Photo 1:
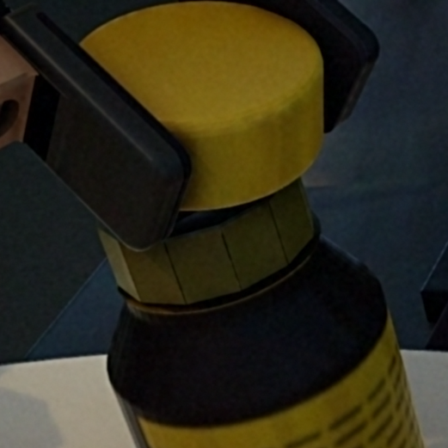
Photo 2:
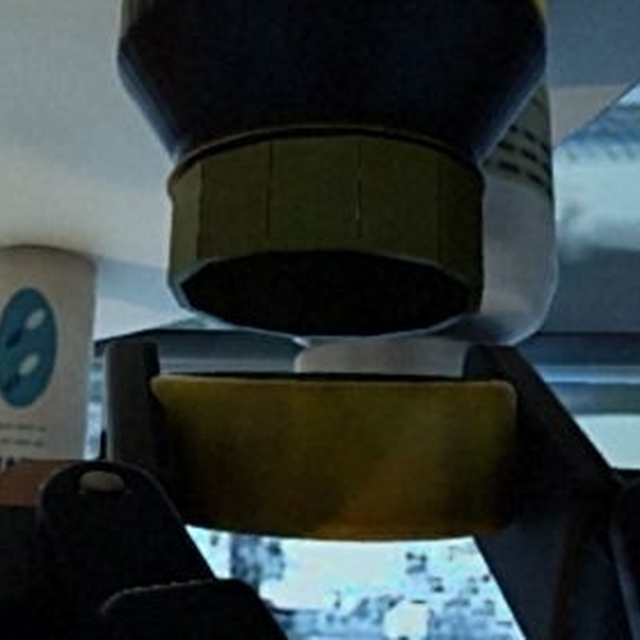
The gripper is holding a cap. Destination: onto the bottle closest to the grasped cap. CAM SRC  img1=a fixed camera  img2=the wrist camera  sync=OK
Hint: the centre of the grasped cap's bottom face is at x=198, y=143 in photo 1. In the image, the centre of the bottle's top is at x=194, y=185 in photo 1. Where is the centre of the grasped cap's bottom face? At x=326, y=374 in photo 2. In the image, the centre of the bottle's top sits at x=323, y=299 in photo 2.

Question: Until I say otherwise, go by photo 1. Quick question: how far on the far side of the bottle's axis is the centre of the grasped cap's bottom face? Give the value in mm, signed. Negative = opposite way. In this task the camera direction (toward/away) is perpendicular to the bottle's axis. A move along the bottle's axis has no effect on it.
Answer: -2.0
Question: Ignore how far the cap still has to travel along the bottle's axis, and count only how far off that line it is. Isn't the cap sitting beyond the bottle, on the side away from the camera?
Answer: No
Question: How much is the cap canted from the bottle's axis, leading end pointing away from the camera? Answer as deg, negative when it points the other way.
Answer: 11
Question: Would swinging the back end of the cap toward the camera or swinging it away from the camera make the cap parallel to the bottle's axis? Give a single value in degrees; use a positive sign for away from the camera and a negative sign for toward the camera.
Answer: 11
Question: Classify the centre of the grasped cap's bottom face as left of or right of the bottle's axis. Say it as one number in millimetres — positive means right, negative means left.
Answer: 2.9
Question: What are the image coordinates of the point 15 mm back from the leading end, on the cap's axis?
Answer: x=192, y=65
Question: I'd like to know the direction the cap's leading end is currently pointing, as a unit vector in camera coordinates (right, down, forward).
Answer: [0.07, 0.78, 0.62]
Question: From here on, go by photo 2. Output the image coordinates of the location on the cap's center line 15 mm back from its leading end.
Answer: x=325, y=505
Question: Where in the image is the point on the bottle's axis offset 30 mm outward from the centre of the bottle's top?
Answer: x=320, y=563
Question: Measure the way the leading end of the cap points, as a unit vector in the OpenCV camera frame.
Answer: [0.02, -1.00, 0.08]
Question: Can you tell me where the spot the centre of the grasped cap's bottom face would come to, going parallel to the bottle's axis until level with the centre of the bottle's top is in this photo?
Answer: x=327, y=308
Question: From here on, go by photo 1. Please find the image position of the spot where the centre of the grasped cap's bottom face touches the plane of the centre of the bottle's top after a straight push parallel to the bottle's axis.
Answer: x=211, y=184
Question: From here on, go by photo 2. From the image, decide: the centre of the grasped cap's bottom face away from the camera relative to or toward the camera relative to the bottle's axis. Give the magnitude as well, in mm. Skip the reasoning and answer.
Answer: Away, 3.5 mm
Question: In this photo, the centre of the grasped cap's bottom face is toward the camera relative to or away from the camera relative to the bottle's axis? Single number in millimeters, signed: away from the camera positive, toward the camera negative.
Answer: 3.5
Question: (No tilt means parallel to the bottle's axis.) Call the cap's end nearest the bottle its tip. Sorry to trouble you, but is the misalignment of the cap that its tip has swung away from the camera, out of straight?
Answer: No
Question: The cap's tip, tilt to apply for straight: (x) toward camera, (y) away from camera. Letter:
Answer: y
